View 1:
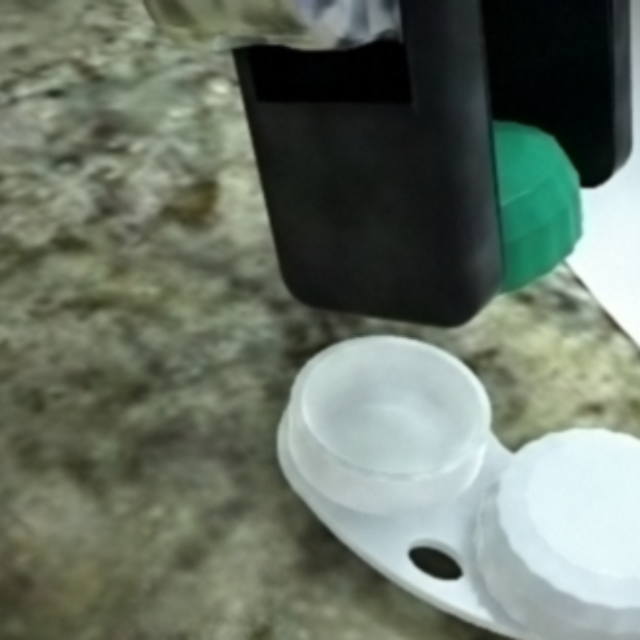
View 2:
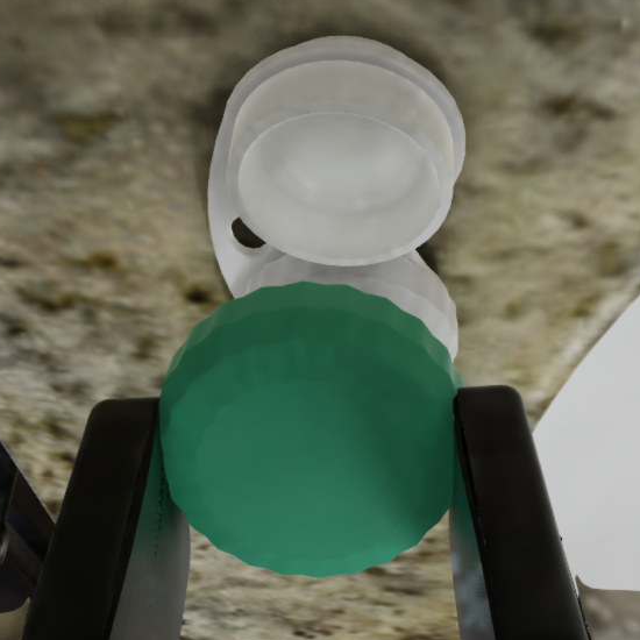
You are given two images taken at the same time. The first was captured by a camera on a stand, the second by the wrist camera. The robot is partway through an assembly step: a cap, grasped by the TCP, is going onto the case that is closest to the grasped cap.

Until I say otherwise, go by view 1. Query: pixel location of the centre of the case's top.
(392,403)

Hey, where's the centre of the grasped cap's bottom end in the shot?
(444,245)

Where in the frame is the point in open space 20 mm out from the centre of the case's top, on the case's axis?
(408,288)

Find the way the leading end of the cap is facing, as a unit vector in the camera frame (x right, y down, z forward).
[0.15, 0.79, 0.59]

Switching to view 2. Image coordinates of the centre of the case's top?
(339,191)

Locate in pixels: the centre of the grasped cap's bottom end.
(315,415)

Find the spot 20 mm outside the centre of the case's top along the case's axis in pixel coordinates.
(325,323)

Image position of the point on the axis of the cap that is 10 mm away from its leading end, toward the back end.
(308,473)

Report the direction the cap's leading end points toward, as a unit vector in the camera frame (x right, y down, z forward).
[0.02, -0.50, 0.87]

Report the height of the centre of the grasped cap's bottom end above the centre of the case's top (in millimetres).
29.1 mm

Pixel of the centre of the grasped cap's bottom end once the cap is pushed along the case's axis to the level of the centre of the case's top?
(335,215)

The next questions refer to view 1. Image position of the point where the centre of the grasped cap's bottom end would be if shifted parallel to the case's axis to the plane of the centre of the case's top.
(415,419)

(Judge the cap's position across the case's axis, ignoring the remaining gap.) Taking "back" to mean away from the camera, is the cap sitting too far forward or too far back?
too far forward

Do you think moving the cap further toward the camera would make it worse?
Yes

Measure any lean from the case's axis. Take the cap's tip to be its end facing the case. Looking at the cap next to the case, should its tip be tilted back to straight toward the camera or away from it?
Its tip should be tilted back away from the camera.

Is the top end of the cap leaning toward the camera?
No

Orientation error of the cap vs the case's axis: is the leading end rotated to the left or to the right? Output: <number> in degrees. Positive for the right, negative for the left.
19.0

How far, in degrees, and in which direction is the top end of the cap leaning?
19.0° to the left
